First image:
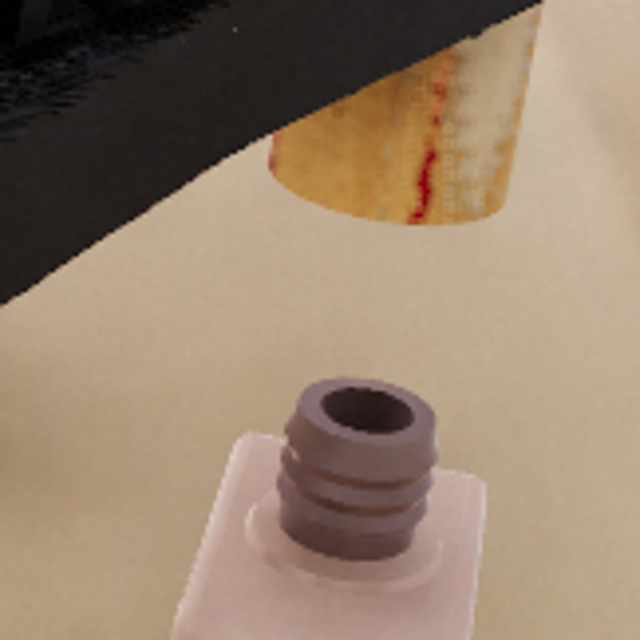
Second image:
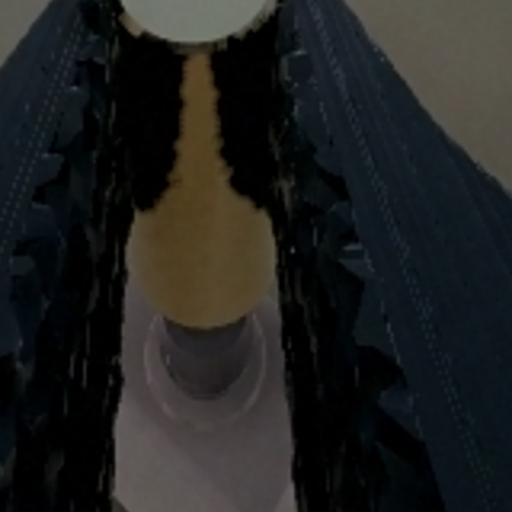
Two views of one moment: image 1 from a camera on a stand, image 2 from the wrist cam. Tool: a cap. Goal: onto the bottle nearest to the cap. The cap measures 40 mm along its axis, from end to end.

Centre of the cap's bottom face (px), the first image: (387, 177)
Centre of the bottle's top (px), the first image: (367, 410)
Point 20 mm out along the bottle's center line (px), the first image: (416, 149)
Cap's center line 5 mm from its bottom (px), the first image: (399, 106)
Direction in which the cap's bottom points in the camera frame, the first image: [-0.10, 0.86, 0.49]
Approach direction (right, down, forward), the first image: [-0.10, 0.85, 0.51]
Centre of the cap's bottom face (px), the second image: (204, 238)
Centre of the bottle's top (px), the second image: (204, 306)
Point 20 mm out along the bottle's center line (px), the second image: (203, 208)
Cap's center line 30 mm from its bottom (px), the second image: (196, 49)
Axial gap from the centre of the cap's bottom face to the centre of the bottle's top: 18 mm
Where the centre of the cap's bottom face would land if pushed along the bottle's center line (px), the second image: (205, 327)
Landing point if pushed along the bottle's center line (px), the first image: (343, 414)
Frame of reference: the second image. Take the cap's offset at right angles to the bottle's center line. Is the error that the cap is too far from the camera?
No
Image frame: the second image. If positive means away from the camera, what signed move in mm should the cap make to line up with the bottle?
+2 mm
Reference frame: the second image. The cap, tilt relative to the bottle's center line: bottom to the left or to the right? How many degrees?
Right, 1°
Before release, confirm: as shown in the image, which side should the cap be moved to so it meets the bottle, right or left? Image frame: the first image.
Right
